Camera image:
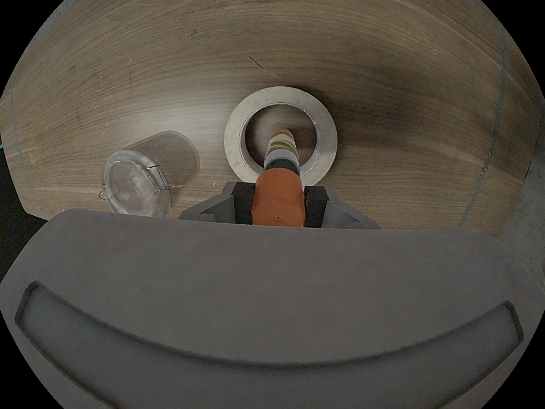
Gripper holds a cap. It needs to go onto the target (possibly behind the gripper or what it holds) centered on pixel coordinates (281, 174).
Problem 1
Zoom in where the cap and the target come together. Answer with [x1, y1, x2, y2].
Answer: [230, 120, 330, 220]
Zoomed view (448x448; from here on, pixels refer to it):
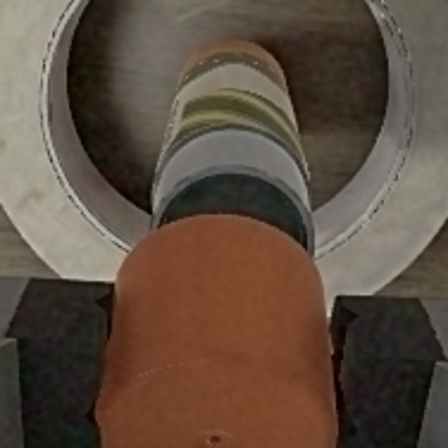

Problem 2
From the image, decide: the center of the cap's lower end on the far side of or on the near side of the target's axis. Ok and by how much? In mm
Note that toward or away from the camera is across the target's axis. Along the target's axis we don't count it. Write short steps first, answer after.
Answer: Leading end at (218, 301), target at (231, 245)
Gap along the axis ≈ 18.9 mm
Pushed straight on, it lands at (221, 243)
Its miss has a component of 1.8 px to the near side
Scale that way ≈ 6.34 px/mm
Offset = 1.8 / 6.34 = 0.3 mm
So: Near side, 0.3 mm

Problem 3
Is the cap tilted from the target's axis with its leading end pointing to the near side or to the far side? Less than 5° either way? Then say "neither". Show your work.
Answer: Leading end at (218, 301)
20 mm back along its center line: (215, 416)
If it were straight, that would be at (215, 385)
The difference has a component of 33.1 px to the far side
At about 7.75 px/mm, that's 33.1 / 7.75 = 4.3 mm
Its rear end leans asin(4.3 / 20) = 12° that way, so its leading end points to the near side
So: Near side
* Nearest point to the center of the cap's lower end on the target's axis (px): (230, 303)
